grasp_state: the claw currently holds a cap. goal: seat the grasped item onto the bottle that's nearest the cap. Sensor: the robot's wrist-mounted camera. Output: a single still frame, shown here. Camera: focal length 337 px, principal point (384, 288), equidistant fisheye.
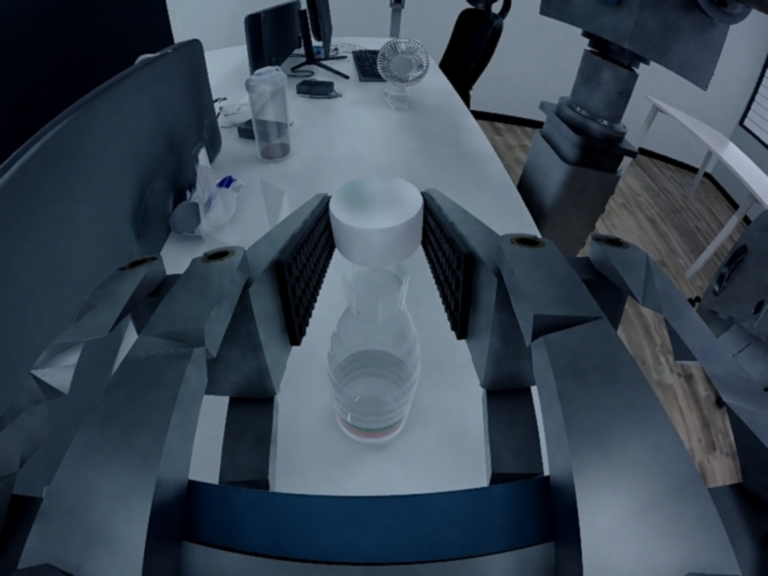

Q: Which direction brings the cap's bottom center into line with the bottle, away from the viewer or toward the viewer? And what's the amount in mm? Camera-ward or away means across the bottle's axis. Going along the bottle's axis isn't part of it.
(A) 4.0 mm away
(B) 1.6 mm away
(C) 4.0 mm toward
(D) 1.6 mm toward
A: C
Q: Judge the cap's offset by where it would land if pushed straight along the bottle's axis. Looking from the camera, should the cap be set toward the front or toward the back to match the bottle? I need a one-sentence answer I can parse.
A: It should be set toward the front.
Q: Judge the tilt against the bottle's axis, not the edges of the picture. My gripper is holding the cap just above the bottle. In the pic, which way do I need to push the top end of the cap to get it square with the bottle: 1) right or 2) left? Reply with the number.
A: 1
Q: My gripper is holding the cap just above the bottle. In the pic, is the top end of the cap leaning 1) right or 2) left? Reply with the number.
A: 2
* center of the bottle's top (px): (376, 274)
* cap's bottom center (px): (378, 238)
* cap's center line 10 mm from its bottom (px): (376, 218)
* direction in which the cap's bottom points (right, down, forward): [0.03, 0.64, 0.76]
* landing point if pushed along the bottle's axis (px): (376, 266)
